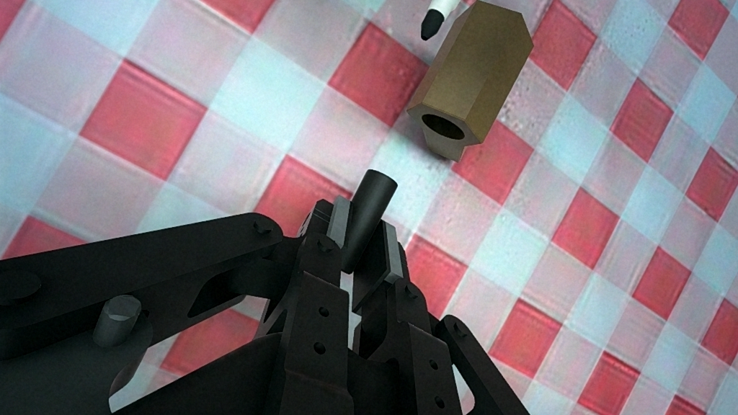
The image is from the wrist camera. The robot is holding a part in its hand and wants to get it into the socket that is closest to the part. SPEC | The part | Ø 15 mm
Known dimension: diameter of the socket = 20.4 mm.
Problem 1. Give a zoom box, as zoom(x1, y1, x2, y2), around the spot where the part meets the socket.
zoom(270, 50, 550, 330)
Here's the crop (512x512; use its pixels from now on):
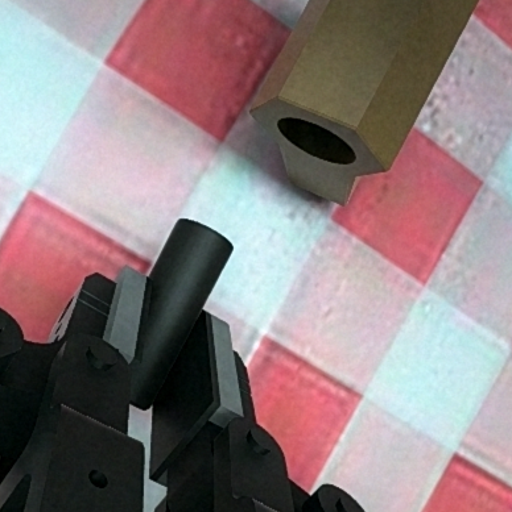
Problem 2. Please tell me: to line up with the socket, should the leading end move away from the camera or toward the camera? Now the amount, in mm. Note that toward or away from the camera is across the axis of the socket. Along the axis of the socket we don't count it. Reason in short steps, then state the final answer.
Leading end at (205, 234), socket at (315, 141)
Gap along the axis ≈ 32.0 mm
Pushed straight in, it lands at (269, 116)
Its miss has a component of 1.3 px toward the camera
Scale that way ≈ 1.47 px/mm
Offset = 1.3 / 1.47 = 0.9 mm
Answer: Away, 0.9 mm
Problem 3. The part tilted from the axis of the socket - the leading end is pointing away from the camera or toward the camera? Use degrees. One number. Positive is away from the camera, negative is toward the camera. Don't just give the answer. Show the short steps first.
If it were straight, the part would be seen about 82° from end-on
It's seen about 75° from end-on
Its rear end leans 82 - 75 = 7° toward the camera, so its leading end points away from the camera
Answer: 7
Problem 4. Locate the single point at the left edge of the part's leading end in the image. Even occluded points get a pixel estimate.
(177, 220)
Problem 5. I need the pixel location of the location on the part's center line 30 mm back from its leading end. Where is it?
(146, 348)
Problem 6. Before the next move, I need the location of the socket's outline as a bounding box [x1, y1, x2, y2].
[277, 117, 356, 164]
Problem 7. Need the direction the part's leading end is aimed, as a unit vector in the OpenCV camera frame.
[0.45, -0.88, 0.16]
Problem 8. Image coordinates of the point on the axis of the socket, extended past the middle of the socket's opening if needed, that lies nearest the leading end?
(252, 260)
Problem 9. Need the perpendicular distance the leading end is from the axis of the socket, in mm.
12.6 mm
